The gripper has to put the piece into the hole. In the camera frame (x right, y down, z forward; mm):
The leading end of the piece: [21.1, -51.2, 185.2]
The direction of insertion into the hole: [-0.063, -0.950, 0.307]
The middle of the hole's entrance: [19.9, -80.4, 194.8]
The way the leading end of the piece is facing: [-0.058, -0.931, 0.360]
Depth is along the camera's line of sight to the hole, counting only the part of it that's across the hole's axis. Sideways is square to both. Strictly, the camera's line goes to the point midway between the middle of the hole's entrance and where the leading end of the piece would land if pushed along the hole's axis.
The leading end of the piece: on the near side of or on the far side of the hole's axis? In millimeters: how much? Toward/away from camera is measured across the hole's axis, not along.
0.3 mm to the near side
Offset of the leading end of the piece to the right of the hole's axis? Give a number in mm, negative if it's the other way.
-0.7
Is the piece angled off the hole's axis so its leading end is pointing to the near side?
no
